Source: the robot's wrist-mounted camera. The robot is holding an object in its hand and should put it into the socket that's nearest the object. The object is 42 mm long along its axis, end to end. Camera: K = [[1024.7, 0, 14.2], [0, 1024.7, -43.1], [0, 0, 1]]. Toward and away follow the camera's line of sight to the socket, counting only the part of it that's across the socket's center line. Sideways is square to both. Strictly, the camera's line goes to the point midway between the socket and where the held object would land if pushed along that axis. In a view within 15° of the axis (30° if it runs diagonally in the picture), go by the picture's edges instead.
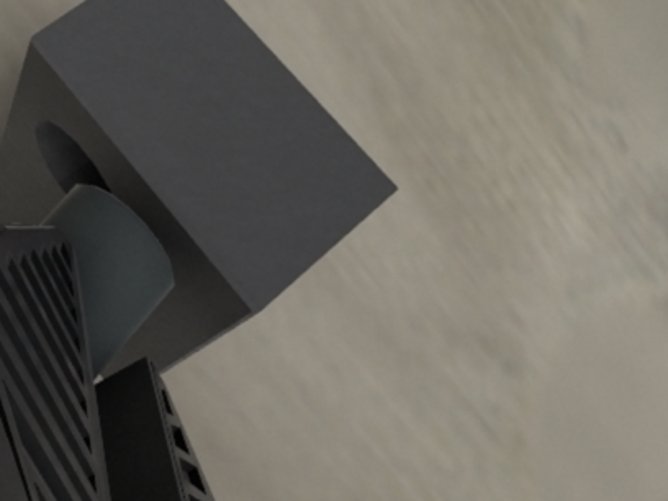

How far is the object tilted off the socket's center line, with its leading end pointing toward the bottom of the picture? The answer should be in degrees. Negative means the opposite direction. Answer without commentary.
-6

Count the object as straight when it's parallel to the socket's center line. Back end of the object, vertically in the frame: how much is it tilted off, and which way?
6°, down

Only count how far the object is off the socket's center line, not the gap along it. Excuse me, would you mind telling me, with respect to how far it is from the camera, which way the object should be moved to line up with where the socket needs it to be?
Farther from the camera

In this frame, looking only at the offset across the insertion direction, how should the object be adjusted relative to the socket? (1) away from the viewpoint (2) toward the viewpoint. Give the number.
1
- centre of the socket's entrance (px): (76, 176)
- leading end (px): (126, 232)
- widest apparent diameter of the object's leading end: 140 px
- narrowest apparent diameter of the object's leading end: 41 px
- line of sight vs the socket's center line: 72°
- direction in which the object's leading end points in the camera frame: [0.72, -0.58, 0.39]
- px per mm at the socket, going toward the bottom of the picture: 6.8
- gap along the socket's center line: 3.6 mm
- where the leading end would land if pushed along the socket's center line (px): (147, 216)
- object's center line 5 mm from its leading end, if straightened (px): (98, 254)
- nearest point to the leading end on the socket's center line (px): (57, 190)
